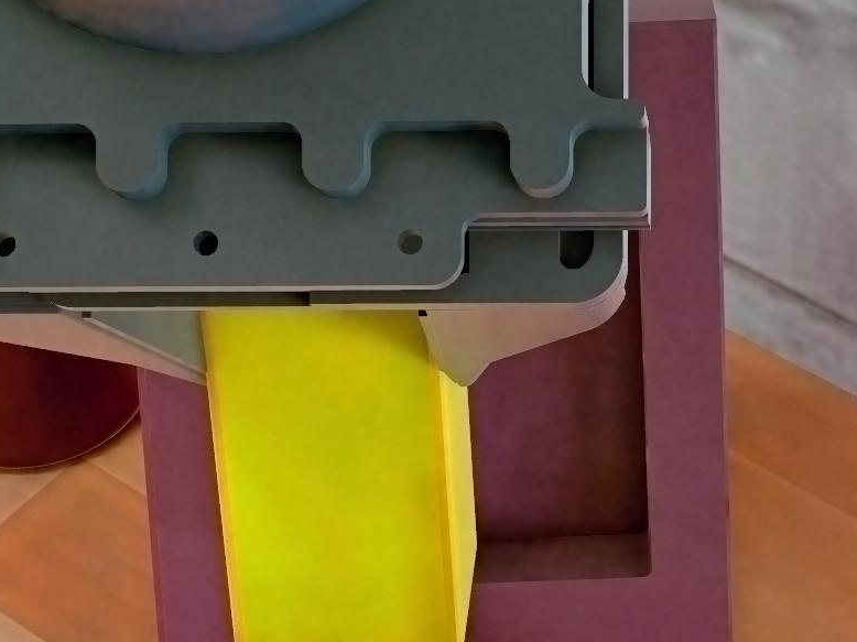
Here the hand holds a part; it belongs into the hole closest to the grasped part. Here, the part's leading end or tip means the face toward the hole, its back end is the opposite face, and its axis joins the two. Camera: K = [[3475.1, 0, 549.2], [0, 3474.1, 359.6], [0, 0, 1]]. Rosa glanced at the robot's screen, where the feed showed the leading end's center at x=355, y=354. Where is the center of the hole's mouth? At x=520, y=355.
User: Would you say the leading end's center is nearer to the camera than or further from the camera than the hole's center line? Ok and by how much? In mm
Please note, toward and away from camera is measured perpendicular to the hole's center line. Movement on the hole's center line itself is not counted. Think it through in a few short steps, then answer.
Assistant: Leading end at x=355, y=354, hole at x=520, y=355
Gap along the axis ≈ 10.6 mm
Pushed straight in, it lands at x=359, y=330
Its miss has a component of 11.1 px nearer to the camera
Scale that way ≈ 7.22 px/mm
Offset = 11.1 / 7.22 = 1.5 mm
So: Nearer, 1.5 mm
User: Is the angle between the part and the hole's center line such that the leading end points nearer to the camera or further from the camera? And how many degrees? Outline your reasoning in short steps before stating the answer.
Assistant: Leading end at x=355, y=354
20 mm back along its center line: x=338, y=436
If it were straight, that would be at x=347, y=402
The difference has a component of 36.2 px further from the camera
At about 7.64 px/mm, that's 36.2 / 7.64 = 4.7 mm
Its back end leans asin(4.7 / 20) = 14° that way, so its leading end points nearer to the camera
So: Nearer, 14 degrees
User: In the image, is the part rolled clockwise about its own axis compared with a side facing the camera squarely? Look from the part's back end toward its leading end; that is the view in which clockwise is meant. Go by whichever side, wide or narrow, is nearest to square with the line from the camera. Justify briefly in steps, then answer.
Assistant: Across its leading end, its midline runs from x=244, y=354 to x=466, y=353
Square to the camera, that would run from x=245, y=331 to x=464, y=376
So it's rolled about 14° anticlockwise
So: No
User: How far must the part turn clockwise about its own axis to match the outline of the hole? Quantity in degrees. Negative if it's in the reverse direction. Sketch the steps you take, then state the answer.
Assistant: Across its leading end, its midline runs from x=244, y=354 to x=466, y=353
Matched to the hole, that would run from x=244, y=355 to x=466, y=352
So it's rolled about 0°
So: 0
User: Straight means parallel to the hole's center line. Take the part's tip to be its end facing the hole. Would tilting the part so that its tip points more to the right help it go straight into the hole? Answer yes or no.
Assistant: no
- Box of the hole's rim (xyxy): [382, 115, 652, 586]
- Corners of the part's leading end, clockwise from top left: x=224, y=149, x=453, y=147, x=478, y=546, x=263, y=546
